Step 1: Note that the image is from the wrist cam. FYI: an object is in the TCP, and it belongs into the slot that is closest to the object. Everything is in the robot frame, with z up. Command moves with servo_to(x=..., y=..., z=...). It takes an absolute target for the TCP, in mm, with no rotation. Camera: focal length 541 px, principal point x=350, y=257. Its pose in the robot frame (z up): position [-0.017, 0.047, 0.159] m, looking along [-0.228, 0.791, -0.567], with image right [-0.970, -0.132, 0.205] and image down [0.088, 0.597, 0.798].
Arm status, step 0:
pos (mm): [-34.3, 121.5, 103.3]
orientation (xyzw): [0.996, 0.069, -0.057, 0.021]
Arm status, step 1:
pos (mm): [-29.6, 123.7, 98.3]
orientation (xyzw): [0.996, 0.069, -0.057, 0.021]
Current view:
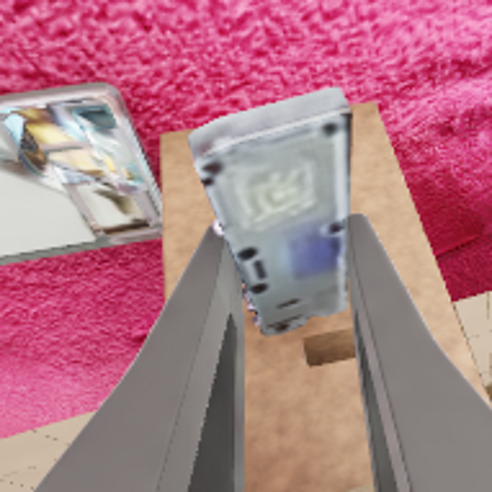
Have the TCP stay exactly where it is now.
servo_to(x=-29.6, y=123.7, z=98.3)
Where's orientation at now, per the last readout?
[0.996, 0.069, -0.057, 0.021]
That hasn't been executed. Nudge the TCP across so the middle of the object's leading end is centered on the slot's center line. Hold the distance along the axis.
servo_to(x=-40.5, y=122.1, z=98.7)
